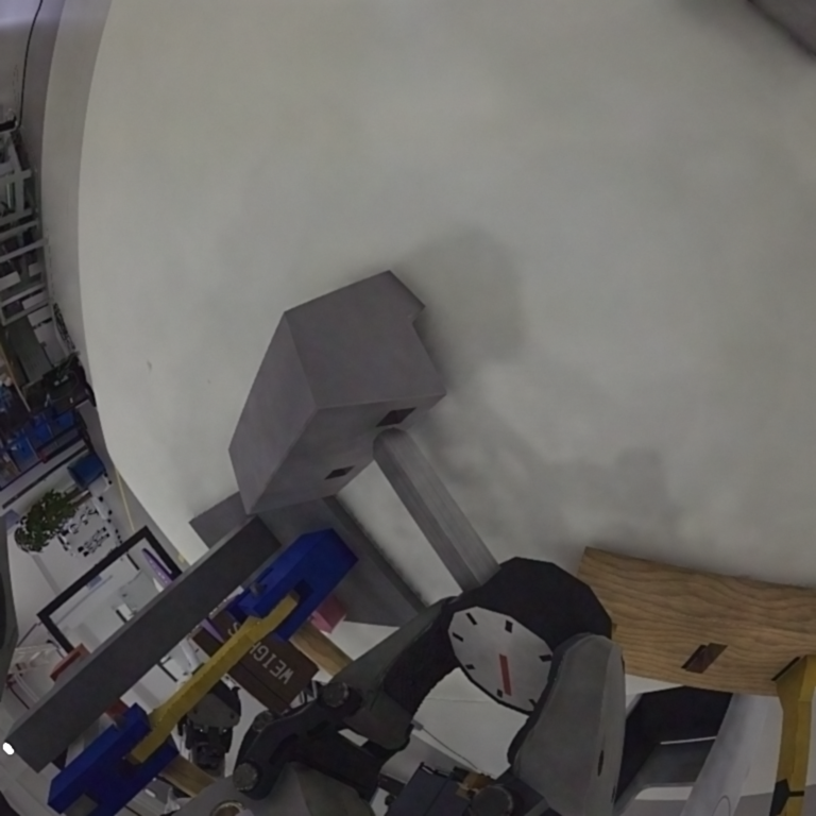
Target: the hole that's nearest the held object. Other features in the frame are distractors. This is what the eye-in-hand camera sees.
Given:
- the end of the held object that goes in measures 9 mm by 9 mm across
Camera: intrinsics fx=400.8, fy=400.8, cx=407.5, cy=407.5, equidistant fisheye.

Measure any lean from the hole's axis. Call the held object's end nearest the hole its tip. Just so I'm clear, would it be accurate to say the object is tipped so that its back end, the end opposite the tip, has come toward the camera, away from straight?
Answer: No
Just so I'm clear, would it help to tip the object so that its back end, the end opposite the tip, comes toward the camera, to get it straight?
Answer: Yes
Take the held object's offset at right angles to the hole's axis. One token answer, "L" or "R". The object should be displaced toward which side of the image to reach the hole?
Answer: R
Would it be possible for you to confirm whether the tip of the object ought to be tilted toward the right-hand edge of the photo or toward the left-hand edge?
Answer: It ought to be tilted toward the right-hand edge.
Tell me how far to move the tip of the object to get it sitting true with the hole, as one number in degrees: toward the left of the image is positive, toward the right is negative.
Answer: -10°
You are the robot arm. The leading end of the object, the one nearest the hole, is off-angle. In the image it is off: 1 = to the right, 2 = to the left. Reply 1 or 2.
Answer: 2
